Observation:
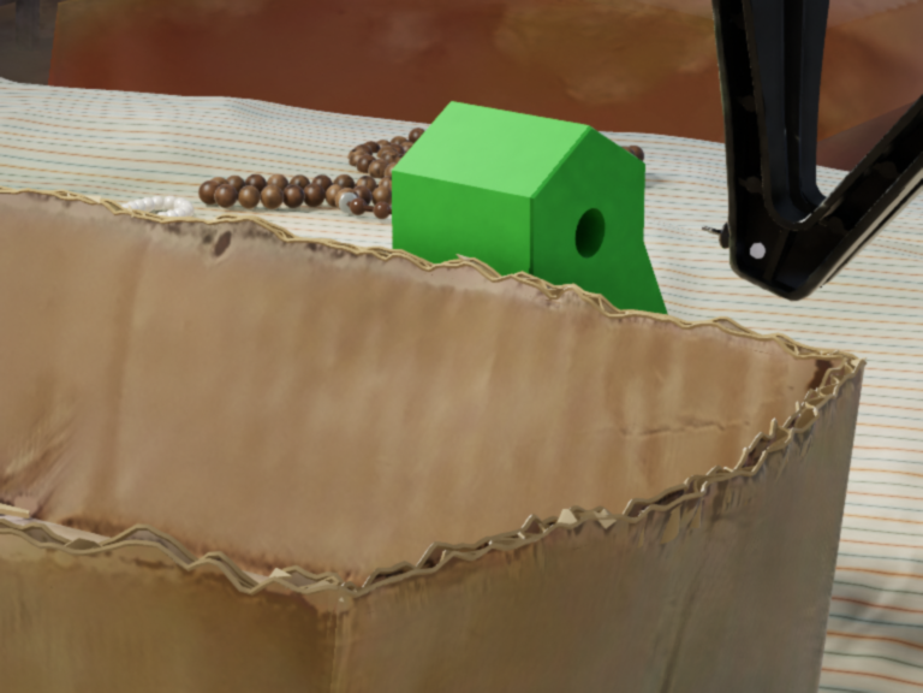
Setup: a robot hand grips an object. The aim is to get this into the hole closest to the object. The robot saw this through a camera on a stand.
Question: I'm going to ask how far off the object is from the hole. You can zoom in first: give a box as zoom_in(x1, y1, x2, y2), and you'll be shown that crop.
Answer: zoom_in(460, 10, 810, 360)
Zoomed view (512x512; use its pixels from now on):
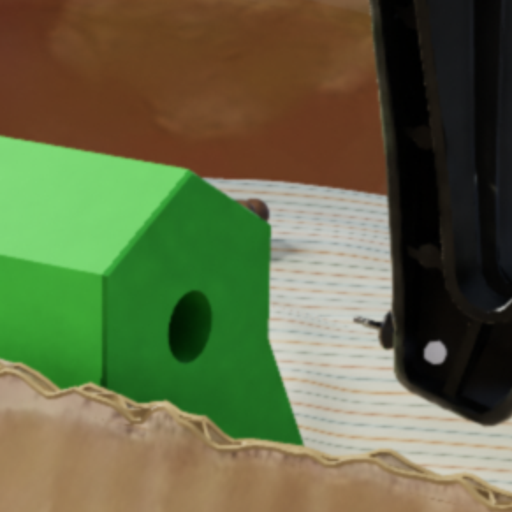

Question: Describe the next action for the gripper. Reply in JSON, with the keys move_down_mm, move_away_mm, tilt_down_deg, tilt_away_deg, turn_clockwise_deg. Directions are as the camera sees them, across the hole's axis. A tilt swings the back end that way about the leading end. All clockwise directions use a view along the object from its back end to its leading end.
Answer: {"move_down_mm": 4.8, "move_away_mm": 6.2, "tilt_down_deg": -4, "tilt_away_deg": -1, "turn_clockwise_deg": 0}
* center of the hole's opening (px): (190, 326)
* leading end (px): (354, 318)
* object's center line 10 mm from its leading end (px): (425, 339)
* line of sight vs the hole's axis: 55.1°
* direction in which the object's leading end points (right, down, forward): [-0.77, -0.26, 0.58]
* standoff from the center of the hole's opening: 27.0 mm
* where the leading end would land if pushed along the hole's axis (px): (169, 282)
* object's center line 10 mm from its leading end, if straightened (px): (425, 332)
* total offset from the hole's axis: 7.8 mm
